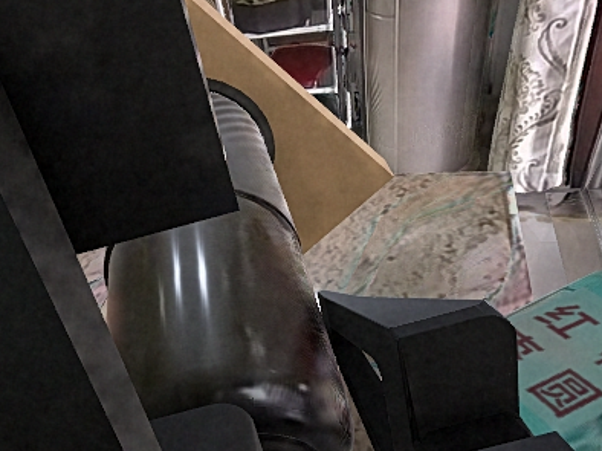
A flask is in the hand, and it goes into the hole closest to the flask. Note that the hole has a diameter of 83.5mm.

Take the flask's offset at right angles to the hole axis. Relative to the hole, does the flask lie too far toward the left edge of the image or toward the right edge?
It lies too far toward the left edge.

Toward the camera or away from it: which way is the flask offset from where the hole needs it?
Toward

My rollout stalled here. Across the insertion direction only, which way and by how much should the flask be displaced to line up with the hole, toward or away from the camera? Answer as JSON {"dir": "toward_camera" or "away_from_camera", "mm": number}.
{"dir": "away_from_camera", "mm": 13}

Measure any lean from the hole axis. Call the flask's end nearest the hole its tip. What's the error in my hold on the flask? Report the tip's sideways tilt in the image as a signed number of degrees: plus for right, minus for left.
-4°

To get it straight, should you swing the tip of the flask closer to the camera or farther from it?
closer

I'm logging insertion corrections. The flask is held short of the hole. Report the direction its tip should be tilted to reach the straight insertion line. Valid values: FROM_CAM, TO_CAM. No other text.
TO_CAM
